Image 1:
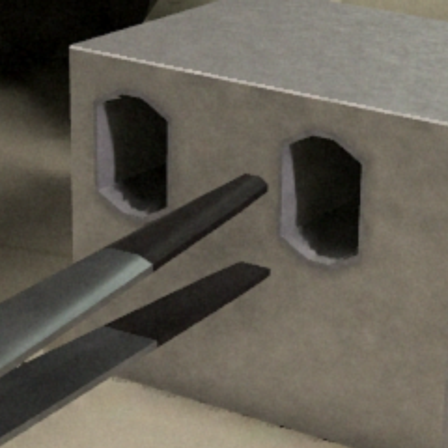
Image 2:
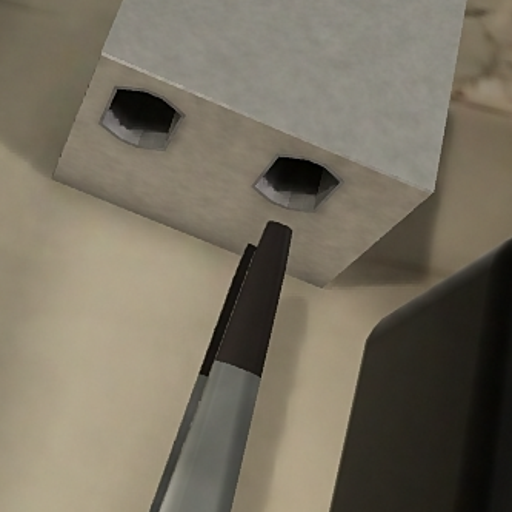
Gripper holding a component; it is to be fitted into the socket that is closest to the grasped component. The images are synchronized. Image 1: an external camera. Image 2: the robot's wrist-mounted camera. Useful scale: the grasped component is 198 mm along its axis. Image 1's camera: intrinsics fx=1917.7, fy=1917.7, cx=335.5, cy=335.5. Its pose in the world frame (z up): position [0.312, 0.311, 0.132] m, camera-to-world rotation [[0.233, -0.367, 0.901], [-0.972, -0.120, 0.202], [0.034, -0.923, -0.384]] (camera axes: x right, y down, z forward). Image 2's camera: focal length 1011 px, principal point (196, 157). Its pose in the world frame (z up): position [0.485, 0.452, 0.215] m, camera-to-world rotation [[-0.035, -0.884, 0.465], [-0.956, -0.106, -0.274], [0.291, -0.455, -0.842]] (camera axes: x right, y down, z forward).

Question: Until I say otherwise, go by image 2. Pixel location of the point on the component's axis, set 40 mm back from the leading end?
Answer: (214, 427)

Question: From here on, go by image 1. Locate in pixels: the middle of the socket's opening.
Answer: (320, 200)

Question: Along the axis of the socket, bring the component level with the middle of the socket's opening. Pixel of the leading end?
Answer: (305, 202)

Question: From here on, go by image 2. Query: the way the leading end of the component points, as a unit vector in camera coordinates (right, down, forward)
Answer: [0.29, -0.83, 0.48]

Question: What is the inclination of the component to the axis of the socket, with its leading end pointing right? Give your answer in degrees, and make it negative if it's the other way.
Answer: 1

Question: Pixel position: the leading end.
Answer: (269, 237)

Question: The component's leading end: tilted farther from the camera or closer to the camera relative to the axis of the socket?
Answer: closer

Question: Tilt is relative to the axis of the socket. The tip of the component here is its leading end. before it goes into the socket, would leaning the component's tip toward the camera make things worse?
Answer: yes

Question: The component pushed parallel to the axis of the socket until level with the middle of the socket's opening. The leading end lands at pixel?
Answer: (284, 181)

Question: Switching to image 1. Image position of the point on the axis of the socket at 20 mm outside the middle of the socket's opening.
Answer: (245, 236)

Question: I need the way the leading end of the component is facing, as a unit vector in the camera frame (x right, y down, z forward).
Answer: [0.53, -0.37, 0.77]

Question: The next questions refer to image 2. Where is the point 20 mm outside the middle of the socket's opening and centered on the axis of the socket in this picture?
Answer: (275, 266)

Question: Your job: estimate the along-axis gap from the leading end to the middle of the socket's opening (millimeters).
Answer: 13.9 mm

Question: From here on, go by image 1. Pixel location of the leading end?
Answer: (254, 226)

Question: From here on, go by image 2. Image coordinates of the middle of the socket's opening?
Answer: (296, 184)
